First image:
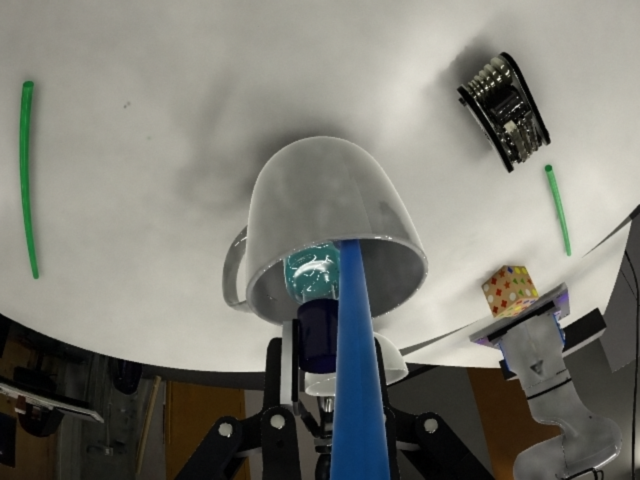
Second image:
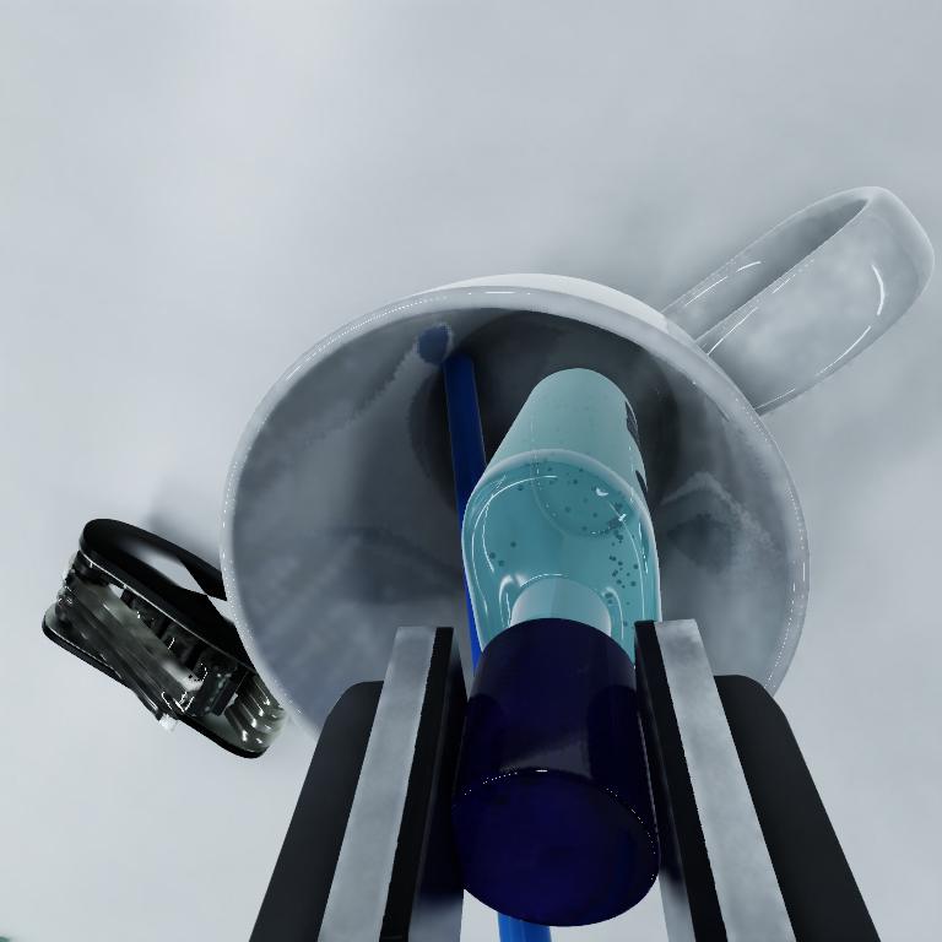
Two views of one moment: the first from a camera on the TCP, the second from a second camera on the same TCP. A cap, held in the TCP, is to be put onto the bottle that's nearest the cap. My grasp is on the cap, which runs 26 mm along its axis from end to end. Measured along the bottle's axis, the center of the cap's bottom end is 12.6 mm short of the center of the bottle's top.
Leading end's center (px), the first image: (321, 311)
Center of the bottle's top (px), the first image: (317, 289)
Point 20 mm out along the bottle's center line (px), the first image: (323, 327)
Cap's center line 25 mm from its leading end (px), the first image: (326, 362)
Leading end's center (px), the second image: (555, 684)
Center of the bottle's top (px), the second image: (561, 624)
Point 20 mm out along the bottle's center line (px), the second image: (548, 706)
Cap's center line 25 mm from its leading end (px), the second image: (547, 844)
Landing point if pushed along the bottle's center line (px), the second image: (562, 634)
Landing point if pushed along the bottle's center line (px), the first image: (317, 287)
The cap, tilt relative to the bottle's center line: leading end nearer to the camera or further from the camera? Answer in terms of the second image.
Nearer
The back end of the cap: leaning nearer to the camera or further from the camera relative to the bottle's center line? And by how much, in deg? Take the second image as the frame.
Further, 3.8 degrees
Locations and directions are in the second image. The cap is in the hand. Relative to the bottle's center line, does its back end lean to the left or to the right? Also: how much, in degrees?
Right, 3.5 degrees
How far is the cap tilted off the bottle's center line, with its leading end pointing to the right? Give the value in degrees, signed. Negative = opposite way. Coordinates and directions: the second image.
-3.5
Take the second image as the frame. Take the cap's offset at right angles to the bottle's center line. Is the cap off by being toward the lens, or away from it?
Away from the lens, 2 mm.
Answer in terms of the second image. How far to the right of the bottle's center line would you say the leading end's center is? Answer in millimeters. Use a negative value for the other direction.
0
